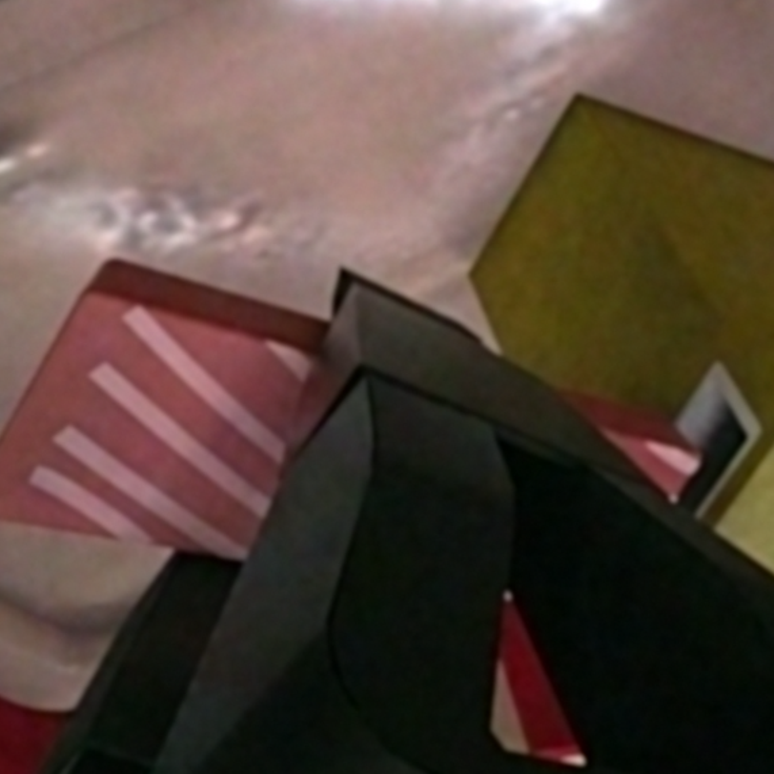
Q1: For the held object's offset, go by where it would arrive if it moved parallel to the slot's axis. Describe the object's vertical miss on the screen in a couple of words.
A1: Too far down
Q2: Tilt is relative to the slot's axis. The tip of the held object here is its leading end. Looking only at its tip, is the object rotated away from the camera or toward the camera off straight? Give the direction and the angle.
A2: Away from the camera, 8°
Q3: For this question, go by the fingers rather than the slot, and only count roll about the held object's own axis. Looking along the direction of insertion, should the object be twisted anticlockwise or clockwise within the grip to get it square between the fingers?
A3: clockwise
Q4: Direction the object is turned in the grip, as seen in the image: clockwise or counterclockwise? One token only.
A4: counterclockwise
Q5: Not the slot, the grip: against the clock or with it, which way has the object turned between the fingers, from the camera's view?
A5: against
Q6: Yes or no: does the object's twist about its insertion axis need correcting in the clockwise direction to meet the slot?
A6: Yes
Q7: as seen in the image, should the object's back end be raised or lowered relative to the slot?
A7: it should be lowered.
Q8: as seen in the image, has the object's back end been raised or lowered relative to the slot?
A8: it's been raised.
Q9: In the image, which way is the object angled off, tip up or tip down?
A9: Tip down
